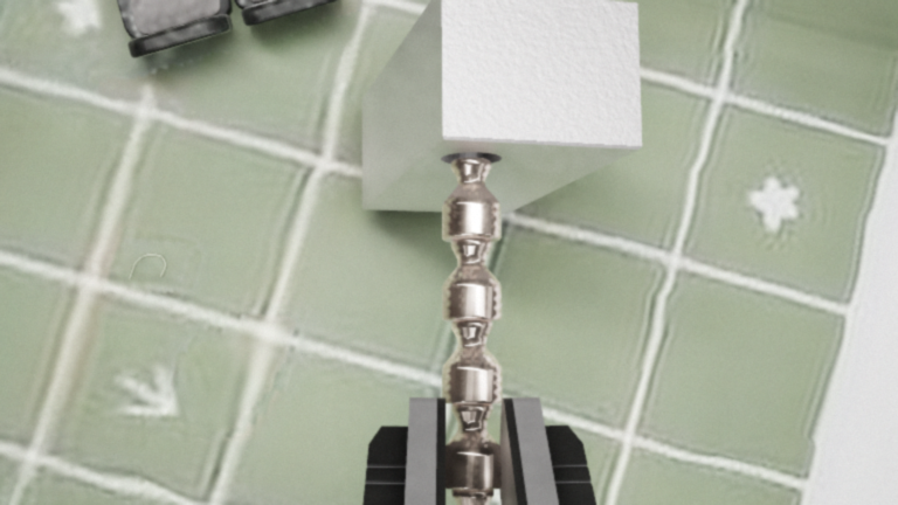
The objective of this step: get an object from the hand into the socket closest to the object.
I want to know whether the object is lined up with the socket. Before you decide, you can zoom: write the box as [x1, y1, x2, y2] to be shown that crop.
[380, 130, 650, 400]
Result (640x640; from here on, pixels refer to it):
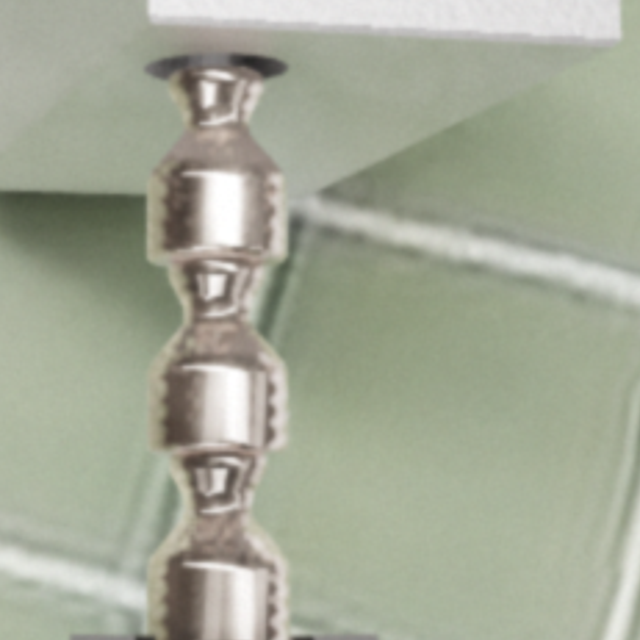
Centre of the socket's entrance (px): [216, 68]
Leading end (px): [215, 74]
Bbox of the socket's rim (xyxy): [144, 53, 288, 83]
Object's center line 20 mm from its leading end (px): [217, 312]
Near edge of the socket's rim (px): [216, 53]
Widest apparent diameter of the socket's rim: 144 px
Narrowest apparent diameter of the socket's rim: 30 px
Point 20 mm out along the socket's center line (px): [219, 301]
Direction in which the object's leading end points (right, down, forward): [0.00, -0.99, 0.13]
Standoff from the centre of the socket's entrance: 1.4 mm
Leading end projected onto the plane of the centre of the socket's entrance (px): [215, 57]
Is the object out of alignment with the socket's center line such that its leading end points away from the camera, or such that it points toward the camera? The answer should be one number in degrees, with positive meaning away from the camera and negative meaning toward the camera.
1
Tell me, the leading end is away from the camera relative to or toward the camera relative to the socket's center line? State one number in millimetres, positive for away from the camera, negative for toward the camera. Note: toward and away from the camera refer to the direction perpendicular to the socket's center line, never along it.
-4.6
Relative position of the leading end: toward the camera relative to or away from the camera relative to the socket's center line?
Toward
